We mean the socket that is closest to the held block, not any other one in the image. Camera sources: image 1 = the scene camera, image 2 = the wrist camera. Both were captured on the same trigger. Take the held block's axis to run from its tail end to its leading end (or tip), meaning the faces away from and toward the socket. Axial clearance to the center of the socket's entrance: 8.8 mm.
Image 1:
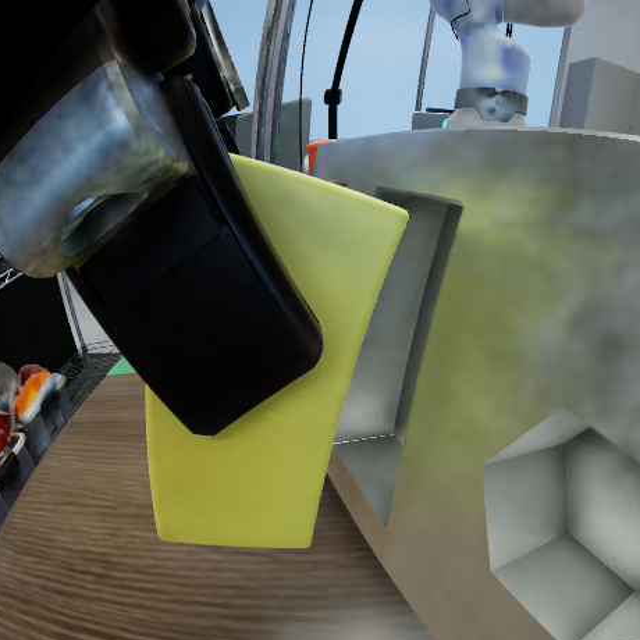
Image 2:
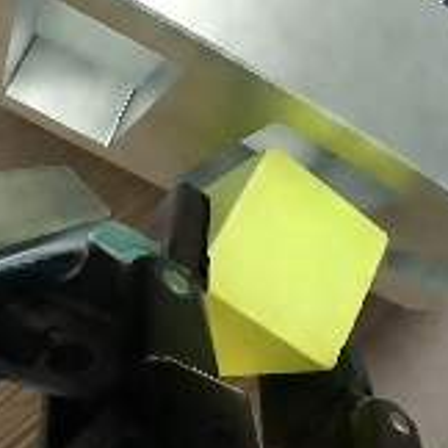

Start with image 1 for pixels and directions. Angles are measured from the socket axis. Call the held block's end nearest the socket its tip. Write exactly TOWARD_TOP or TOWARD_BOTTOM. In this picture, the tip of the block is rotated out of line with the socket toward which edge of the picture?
TOWARD_BOTTOM
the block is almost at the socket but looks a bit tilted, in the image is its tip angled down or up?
its tip is angled down.
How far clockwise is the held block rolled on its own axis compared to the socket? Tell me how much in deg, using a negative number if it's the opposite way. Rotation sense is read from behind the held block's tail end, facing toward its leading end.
+0.5
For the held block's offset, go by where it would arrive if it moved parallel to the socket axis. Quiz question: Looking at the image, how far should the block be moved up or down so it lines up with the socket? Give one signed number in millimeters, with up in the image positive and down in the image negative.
+2.3 mm
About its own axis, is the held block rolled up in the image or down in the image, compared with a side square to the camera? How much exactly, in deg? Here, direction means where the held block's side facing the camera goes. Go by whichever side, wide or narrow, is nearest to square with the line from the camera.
24.2° down
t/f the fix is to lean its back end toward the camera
true
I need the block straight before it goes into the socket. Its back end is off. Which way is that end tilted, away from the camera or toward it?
Away from the camera.
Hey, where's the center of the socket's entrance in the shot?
(373, 356)
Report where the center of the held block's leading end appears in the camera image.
(328, 370)
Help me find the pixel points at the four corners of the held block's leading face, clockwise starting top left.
(366, 199), (414, 212), (312, 551), (292, 454)
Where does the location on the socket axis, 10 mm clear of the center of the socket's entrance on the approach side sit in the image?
(323, 357)
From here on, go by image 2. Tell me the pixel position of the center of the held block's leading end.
(257, 225)
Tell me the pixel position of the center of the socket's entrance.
(274, 187)
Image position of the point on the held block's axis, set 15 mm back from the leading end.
(227, 282)
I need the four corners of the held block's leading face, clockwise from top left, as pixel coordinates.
(155, 218), (272, 140), (392, 235), (247, 282)
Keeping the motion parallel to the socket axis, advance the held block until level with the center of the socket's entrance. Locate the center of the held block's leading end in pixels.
(271, 190)
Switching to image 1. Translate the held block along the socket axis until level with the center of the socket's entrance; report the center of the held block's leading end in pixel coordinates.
(372, 368)
